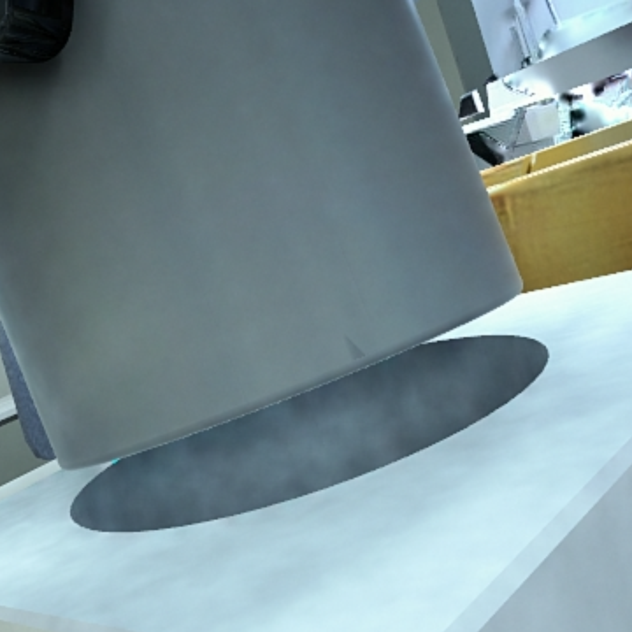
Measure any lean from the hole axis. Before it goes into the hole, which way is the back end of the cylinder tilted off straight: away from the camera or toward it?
The back end is tilted 6.6° away from the camera.

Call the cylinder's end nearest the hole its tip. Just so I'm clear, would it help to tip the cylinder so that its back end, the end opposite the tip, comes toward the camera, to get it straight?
Yes

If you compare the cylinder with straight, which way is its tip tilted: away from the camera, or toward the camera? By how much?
Toward the camera, 6.6 degrees

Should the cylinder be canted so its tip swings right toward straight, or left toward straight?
Left

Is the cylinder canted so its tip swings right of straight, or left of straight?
Right
